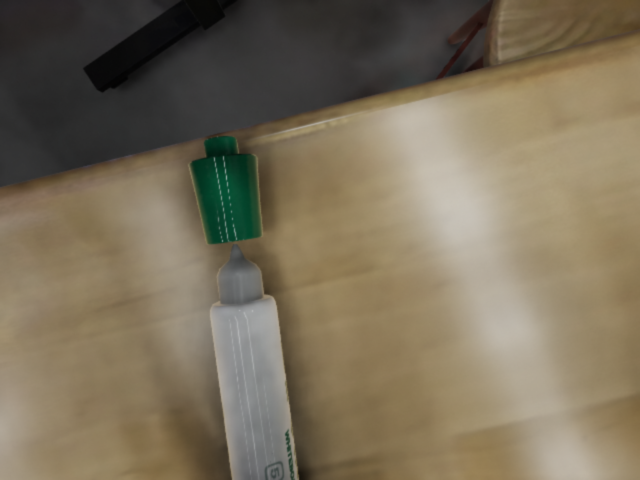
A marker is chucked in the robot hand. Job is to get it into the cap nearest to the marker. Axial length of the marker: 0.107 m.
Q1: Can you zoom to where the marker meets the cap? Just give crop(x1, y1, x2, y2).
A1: crop(130, 190, 370, 430)
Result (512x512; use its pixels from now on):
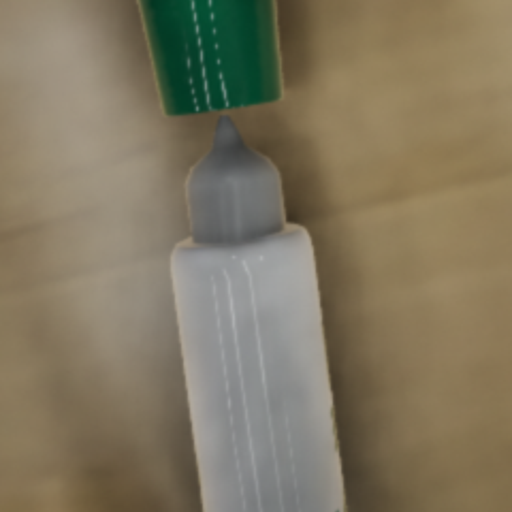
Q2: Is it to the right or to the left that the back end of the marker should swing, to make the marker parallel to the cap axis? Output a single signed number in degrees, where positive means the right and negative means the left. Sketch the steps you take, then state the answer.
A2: Leading end at (224, 115)
30 mm back along its center line: (255, 351)
If it were straight, that would be at (259, 350)
The difference has a component of 4.3 px to the left
At about 8.07 px/mm, that's 4.3 / 8.07 = 0.5 mm
Its back end leans asin(0.5 / 30) = 1° that way, so its leading end points to the right
So: 1
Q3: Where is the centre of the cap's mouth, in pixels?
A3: (224, 107)
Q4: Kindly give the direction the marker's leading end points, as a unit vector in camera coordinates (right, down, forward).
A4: [-0.12, -0.99, -0.04]
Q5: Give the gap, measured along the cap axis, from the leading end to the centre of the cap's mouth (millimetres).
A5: 0.9 mm
